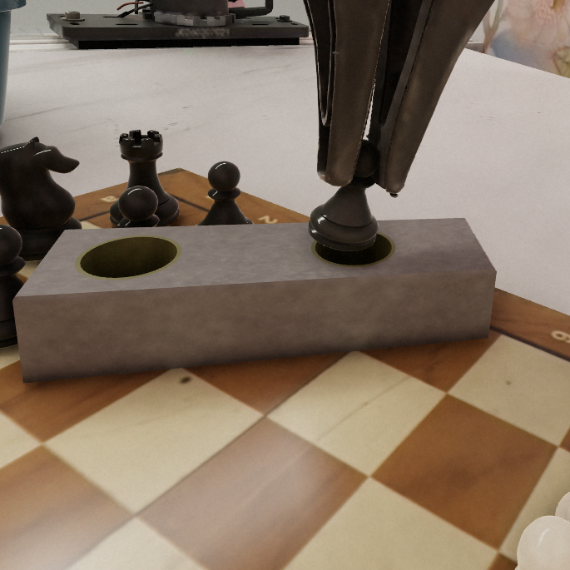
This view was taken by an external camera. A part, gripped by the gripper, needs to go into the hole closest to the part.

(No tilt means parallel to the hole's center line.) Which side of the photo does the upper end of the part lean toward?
The right.
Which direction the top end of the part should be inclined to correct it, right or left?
It should be inclined to the left.
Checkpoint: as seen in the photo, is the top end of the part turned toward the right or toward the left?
right
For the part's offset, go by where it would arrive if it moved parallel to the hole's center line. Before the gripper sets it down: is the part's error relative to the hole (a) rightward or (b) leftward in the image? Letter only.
b
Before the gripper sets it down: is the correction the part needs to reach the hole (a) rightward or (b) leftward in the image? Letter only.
a
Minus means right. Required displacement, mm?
-3.0 mm
